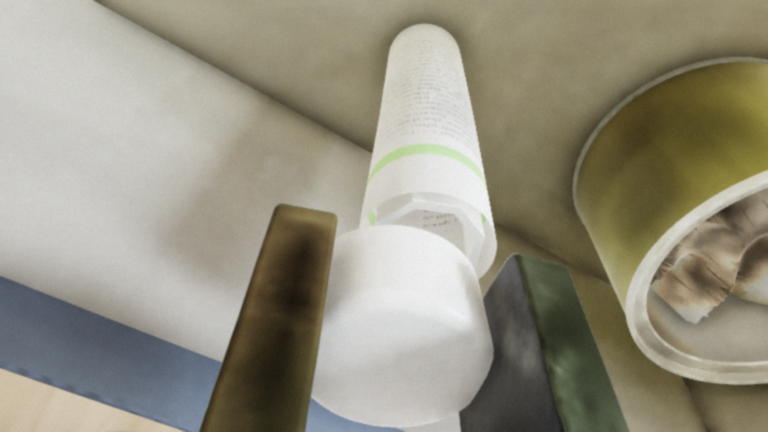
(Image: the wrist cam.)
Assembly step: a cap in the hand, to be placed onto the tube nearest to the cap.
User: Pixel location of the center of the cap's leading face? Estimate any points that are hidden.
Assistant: (392, 293)

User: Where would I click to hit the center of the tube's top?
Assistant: (426, 247)

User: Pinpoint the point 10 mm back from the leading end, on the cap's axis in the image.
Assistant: (392, 347)

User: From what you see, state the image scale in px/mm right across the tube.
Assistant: 5.9

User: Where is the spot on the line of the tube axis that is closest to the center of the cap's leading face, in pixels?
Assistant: (427, 311)

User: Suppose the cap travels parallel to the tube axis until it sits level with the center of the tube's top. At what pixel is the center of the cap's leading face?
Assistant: (396, 230)

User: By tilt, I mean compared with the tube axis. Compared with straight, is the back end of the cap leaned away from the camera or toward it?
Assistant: Toward the camera

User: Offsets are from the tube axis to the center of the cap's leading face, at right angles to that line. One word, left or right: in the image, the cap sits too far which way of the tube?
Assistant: left

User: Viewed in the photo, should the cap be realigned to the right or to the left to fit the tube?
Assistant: Right

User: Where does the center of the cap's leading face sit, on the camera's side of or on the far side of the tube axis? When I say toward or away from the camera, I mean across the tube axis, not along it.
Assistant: Camera's side

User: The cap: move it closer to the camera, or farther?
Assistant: Farther

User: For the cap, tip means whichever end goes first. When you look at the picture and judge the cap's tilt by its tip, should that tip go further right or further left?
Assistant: The tip should go further right.

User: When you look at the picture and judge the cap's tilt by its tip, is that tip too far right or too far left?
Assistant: The tip is too far left.
